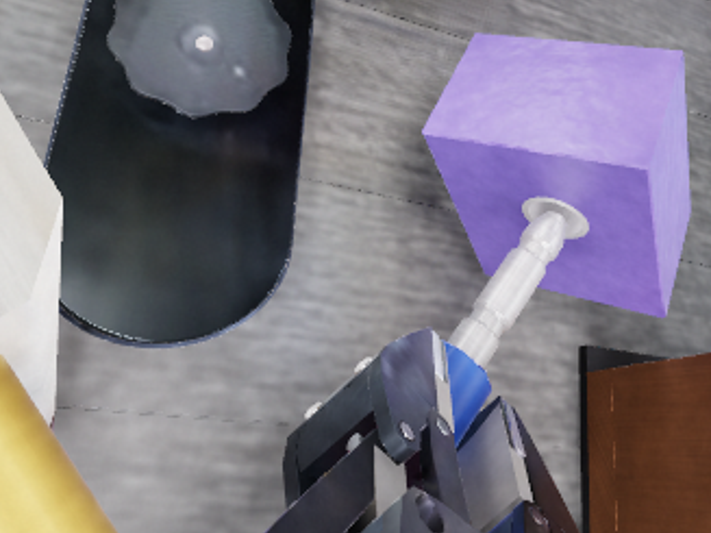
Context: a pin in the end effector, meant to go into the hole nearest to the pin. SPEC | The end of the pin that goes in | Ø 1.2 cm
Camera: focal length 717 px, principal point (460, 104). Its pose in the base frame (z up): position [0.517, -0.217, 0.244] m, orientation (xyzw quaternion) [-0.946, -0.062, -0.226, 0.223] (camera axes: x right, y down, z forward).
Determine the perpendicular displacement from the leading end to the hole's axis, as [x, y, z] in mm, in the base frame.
[1.1, -0.5, -4.0]
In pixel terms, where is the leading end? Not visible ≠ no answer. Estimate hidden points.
(556, 218)
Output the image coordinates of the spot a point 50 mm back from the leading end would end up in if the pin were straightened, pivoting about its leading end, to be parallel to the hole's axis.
(500, 371)
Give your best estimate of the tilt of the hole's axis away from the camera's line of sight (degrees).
60 deg
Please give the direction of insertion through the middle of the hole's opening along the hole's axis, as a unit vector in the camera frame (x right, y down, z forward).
[0.38, -0.73, 0.57]
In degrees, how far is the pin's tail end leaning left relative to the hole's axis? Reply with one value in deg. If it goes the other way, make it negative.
12
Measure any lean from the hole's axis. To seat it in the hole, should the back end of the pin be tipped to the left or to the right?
right
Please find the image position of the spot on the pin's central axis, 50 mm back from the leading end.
(467, 351)
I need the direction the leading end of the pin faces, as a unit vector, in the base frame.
[0.57, 0.82, 0.07]
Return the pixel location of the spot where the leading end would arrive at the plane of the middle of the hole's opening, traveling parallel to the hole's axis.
(558, 212)
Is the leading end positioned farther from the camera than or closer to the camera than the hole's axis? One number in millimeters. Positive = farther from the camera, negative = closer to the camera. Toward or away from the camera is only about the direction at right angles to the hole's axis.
-4.2
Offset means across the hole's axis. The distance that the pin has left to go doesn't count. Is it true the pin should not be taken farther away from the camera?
No
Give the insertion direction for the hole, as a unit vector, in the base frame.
[0.41, 0.91, 0.00]
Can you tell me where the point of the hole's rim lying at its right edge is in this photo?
(581, 228)
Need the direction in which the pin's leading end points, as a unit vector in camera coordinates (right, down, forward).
[0.55, -0.63, 0.54]
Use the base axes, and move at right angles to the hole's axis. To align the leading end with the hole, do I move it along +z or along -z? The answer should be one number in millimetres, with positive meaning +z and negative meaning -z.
-4.0
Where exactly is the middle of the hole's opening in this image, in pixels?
(554, 218)
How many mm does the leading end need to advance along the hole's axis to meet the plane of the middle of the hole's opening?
2.3 mm
